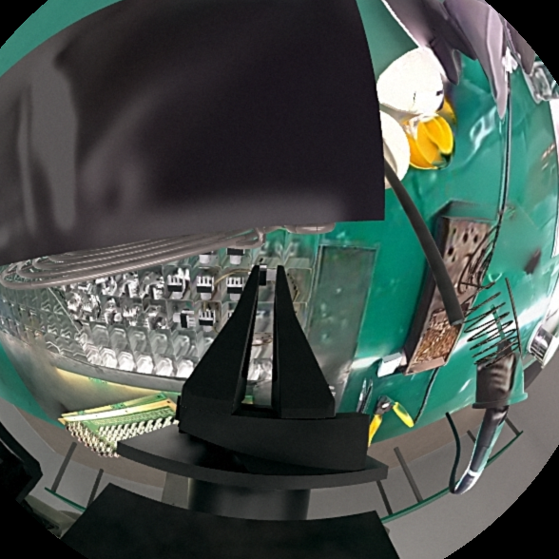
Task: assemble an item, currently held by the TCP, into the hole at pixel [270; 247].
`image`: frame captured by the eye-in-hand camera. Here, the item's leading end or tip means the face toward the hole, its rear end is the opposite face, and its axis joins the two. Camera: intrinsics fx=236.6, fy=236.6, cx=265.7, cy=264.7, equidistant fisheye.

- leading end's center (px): (263, 271)
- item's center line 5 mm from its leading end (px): (262, 274)
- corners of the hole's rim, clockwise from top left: (256, 227), (287, 229), (283, 266), (253, 265)
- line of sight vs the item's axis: 25°
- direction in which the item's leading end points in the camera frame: [0.03, -0.41, 0.91]
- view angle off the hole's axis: 15°
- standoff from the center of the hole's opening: 4 mm
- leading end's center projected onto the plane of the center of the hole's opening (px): (262, 268)
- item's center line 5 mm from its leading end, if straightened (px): (263, 274)
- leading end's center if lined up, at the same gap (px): (270, 249)
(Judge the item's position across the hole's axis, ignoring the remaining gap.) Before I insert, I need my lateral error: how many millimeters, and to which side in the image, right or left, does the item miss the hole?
7 mm, left
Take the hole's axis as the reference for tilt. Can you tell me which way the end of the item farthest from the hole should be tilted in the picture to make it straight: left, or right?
Right
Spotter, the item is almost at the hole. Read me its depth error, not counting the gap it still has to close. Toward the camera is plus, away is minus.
-12 mm
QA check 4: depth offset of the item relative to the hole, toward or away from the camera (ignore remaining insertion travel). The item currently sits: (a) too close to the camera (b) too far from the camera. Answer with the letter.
b
